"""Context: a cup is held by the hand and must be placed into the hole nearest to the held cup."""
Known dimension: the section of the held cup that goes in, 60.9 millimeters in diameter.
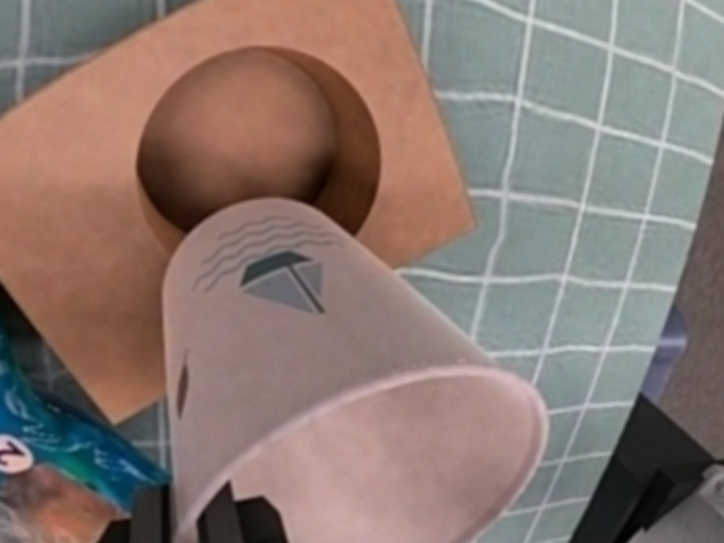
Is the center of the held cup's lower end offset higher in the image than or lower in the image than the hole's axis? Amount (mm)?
Lower, 28.8 mm

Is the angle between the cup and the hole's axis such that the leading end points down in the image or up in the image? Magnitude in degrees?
Up, 12°
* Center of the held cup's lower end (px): (256, 282)
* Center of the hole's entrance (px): (263, 171)
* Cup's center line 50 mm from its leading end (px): (323, 413)
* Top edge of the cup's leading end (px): (261, 196)
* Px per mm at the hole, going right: 3.8
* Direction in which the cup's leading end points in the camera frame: [-0.29, -0.66, 0.69]
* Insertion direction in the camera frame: [-0.22, -0.51, 0.83]
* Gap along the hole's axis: 6.5 mm
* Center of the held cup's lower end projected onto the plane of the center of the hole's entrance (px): (252, 273)
